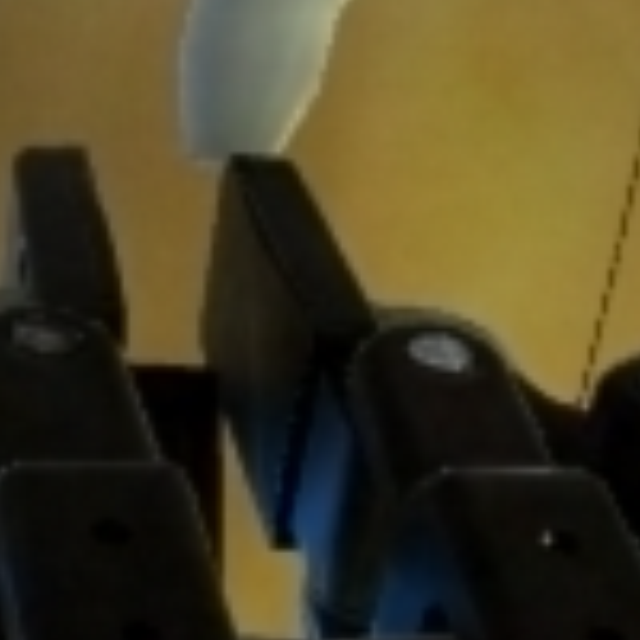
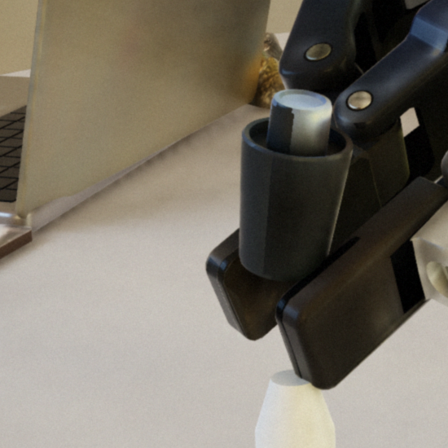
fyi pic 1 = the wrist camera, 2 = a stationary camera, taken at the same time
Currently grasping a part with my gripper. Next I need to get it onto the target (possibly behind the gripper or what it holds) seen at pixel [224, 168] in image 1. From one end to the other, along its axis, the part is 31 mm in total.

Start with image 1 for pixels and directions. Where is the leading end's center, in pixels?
[142, 364]

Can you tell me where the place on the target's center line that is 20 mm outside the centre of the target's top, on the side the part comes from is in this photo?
[171, 364]

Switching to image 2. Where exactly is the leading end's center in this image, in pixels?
[282, 262]

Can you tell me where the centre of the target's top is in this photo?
[293, 377]

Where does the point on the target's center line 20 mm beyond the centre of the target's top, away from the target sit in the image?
[289, 270]

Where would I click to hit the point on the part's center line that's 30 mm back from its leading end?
[302, 101]

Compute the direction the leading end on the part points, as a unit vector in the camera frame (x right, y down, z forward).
[-0.12, 0.88, 0.45]

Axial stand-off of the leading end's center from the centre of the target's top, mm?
21 mm

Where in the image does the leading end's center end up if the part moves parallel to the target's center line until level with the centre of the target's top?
[286, 372]

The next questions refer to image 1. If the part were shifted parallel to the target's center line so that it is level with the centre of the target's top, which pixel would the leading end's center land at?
[198, 159]

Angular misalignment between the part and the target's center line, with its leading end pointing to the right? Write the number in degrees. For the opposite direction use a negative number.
-12

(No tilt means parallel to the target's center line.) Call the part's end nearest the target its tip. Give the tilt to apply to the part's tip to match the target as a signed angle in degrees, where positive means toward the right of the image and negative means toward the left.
+12°

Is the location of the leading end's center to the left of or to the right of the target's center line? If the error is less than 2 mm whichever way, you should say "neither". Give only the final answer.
Left

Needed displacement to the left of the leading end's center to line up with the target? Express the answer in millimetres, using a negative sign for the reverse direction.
-3

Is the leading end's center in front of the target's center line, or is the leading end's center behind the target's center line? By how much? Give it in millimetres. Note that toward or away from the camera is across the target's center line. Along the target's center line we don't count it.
In front, 2 mm

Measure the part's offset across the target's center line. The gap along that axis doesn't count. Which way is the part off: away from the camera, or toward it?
toward

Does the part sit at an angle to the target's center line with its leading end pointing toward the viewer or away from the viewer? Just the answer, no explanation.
Toward

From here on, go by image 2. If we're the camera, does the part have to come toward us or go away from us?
toward us

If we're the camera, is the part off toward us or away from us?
away from us
